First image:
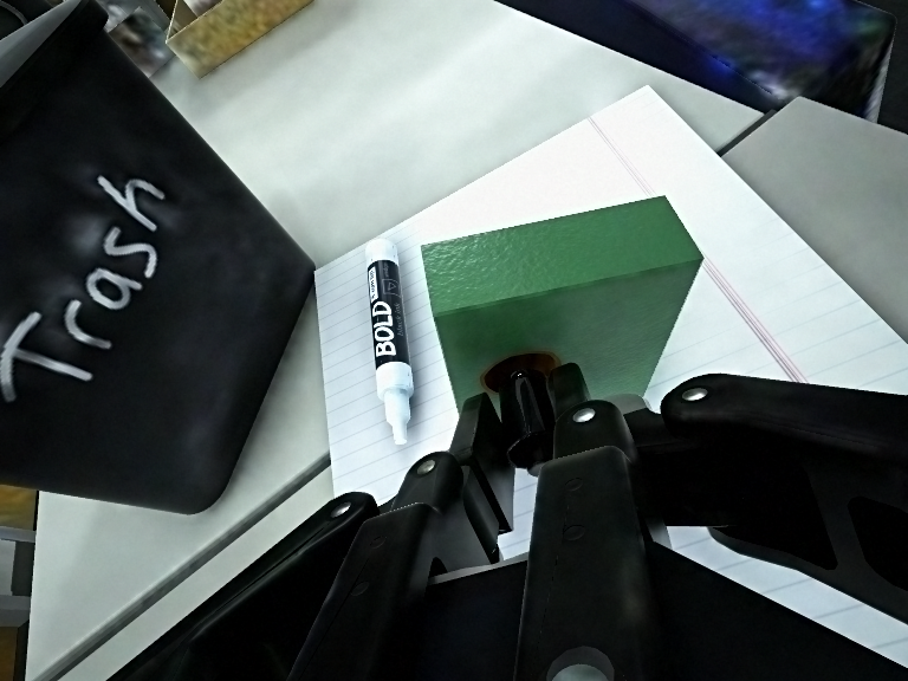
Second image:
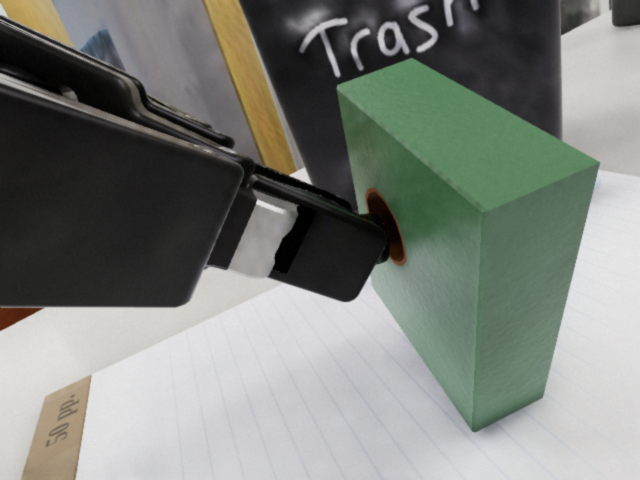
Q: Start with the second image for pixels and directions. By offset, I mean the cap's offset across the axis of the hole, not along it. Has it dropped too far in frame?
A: Yes
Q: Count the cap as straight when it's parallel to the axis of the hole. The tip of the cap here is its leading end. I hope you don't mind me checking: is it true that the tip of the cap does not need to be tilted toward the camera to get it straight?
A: No
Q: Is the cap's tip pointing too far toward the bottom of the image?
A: Yes
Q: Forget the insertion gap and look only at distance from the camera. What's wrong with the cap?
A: Too far from the camera.
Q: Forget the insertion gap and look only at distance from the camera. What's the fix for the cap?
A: Move it toward the camera.
